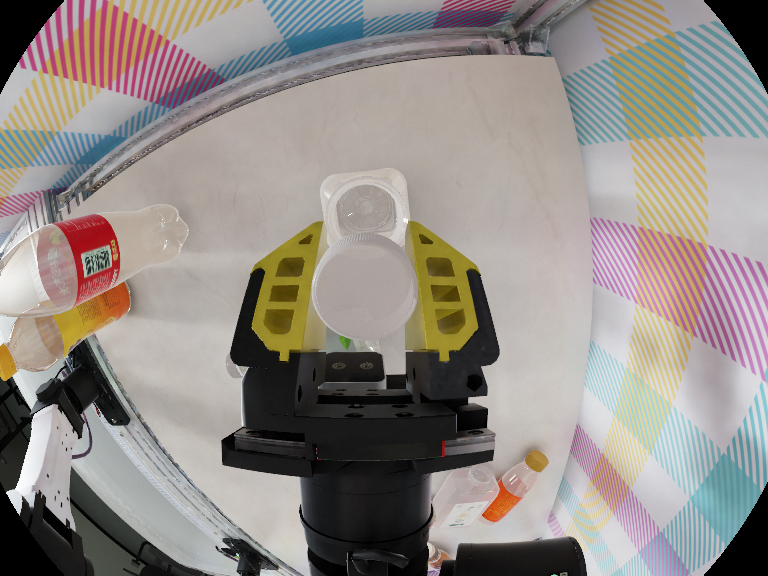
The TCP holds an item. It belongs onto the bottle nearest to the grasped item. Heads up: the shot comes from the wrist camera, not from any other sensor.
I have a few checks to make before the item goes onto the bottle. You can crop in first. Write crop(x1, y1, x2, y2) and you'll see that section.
crop(210, 140, 480, 410)
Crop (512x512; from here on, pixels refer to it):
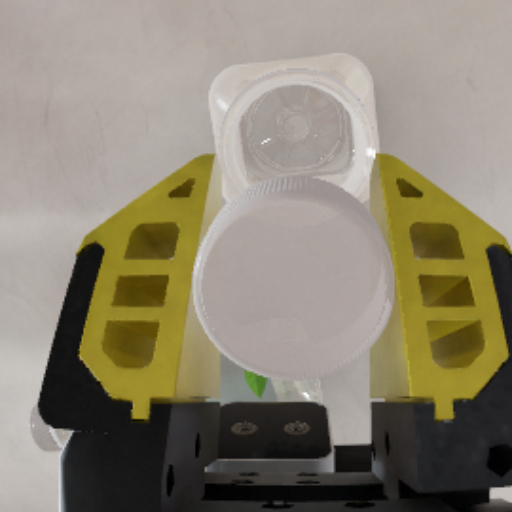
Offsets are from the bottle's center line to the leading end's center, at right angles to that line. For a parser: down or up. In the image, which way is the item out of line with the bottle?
down
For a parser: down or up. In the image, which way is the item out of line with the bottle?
down
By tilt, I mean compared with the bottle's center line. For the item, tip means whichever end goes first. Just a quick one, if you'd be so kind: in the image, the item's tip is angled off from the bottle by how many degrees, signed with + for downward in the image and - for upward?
-2°
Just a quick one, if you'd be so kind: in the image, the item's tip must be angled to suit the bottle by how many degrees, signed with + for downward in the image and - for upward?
+2°
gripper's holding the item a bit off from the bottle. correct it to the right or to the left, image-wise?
to the right
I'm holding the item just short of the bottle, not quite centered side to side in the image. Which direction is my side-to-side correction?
Rightward.
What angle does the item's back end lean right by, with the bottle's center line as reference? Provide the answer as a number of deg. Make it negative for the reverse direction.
-1
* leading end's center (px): (294, 267)
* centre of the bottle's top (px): (296, 151)
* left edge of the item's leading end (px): (202, 268)
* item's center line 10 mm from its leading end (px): (293, 283)
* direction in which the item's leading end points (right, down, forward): [-0.05, -0.35, 0.94]
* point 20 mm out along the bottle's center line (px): (296, 160)
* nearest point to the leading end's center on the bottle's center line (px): (296, 156)
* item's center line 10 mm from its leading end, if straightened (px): (294, 281)
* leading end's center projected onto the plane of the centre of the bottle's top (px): (294, 252)
